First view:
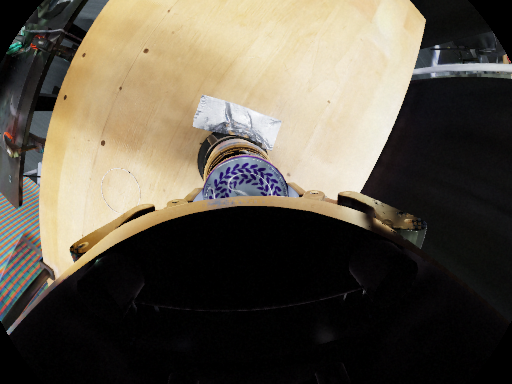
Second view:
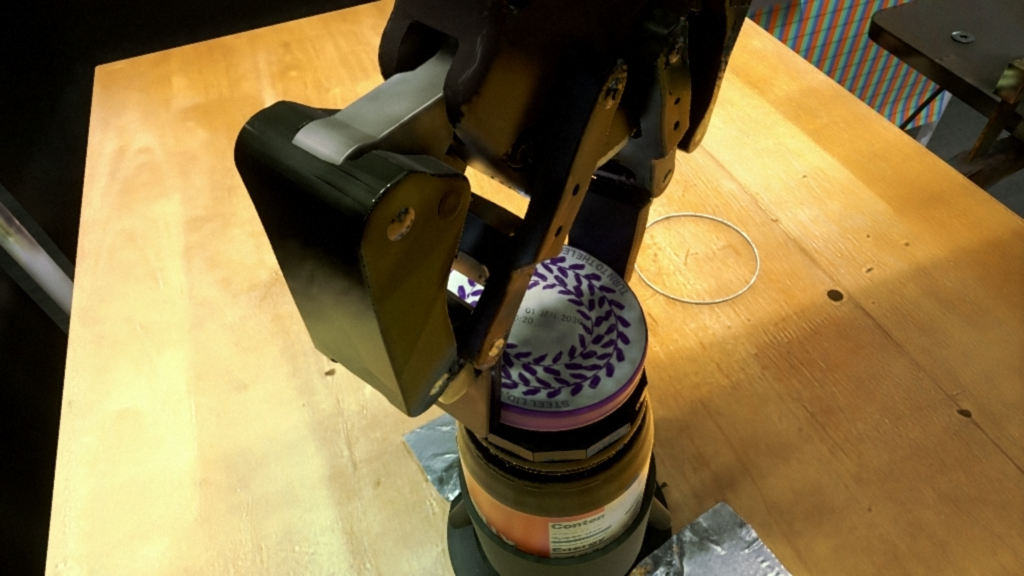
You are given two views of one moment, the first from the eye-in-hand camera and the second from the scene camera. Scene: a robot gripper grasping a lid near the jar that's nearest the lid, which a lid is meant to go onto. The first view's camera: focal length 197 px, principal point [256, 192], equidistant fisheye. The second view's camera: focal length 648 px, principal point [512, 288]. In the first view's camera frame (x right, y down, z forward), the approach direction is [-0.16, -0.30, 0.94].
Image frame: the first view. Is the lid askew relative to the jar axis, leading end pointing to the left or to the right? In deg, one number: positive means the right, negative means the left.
2.6

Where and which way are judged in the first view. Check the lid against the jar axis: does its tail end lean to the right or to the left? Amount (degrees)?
2.6 deg left

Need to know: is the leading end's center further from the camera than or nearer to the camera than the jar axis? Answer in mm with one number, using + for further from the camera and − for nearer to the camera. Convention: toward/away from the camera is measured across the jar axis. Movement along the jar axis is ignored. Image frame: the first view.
4.7

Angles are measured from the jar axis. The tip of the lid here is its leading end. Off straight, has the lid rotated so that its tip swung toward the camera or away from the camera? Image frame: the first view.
Away from the camera

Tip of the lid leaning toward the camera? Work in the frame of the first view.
No
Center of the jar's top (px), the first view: [242, 186]
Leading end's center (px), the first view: [245, 198]
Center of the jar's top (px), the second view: [552, 367]
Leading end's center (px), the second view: [537, 332]
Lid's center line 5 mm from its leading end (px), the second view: [540, 322]
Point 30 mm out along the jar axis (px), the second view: [550, 308]
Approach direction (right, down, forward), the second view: [0.06, 0.66, 0.75]
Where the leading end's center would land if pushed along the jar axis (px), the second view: [539, 361]
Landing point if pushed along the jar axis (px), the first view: [243, 192]

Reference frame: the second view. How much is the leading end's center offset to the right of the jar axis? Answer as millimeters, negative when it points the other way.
-4.0

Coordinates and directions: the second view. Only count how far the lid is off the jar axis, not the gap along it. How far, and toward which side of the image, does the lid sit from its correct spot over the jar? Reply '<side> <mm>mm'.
left 4.0mm
